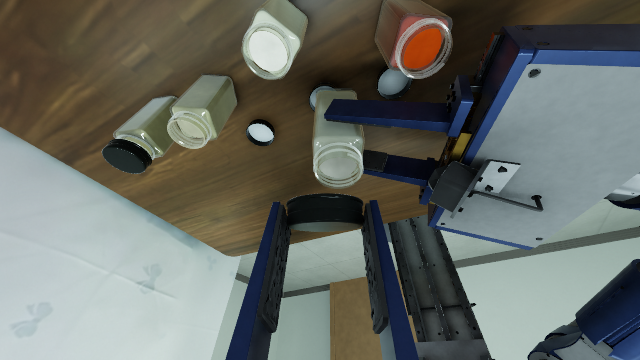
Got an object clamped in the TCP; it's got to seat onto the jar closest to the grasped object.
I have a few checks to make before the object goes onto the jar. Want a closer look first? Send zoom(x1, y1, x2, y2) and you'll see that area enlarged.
zoom(210, 60, 410, 260)
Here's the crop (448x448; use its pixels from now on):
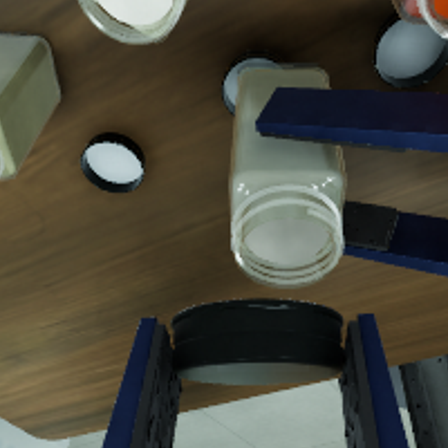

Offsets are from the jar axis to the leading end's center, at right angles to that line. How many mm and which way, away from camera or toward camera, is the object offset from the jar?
20.5 mm toward the camera.

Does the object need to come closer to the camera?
No.
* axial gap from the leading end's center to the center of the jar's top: 42.6 mm
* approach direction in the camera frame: [0.02, -0.73, 0.68]

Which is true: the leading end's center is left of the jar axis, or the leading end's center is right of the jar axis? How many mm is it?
9.1 mm left
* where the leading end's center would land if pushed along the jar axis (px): (257, 209)
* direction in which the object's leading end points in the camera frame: [-0.01, -0.94, 0.34]
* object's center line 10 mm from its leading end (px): (257, 363)
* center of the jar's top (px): (287, 255)
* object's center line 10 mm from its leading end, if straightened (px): (256, 357)

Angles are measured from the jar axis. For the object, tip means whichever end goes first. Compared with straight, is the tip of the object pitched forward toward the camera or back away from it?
The tip is pitched forward toward the camera.
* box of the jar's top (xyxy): [234, 214, 342, 290]
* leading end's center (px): (256, 322)
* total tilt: 23°
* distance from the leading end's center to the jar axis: 22.4 mm
